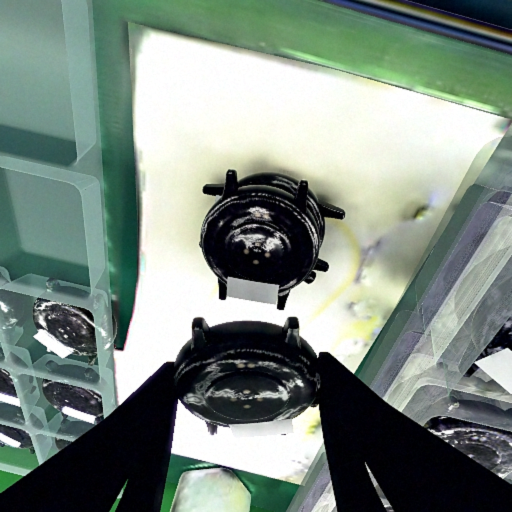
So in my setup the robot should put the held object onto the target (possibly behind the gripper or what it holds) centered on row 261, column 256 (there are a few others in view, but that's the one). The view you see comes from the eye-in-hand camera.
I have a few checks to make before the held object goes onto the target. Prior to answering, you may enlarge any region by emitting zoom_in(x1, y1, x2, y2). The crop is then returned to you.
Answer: zoom_in(50, 202, 360, 512)
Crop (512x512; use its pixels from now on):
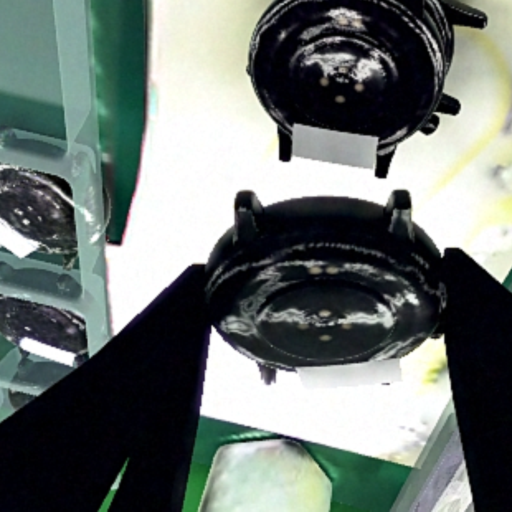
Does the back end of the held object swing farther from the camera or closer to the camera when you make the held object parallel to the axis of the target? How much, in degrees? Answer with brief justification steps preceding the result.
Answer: Leading end at [325, 268]
10 mm back along its center line: [325, 315]
If it were straight, that would be at [317, 312]
The difference has a component of 2.0 px farther from the camera
At about 3.56 px/mm, that's 2.0 / 3.56 = 0.6 mm
Its back end leans asin(0.6 / 10) = 3° that way, so its leading end points closer to the camera
So: Closer, 3°
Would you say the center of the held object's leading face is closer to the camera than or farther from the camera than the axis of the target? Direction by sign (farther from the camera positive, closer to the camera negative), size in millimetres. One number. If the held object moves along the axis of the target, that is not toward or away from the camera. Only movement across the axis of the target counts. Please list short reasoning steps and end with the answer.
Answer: Leading end at [325, 268], target at [340, 97]
Gap along the axis ≈ 30.8 mm
Pushed straight on, it lands at [345, 167]
Its miss has a component of 66.9 px farther from the camera
Scale that way ≈ 3.49 px/mm
Offset = 66.9 / 3.49 = 19.2 mm
So: 19.2
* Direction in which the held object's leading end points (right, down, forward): [-0.01, -0.59, 0.81]
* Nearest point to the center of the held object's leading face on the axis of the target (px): [317, 190]
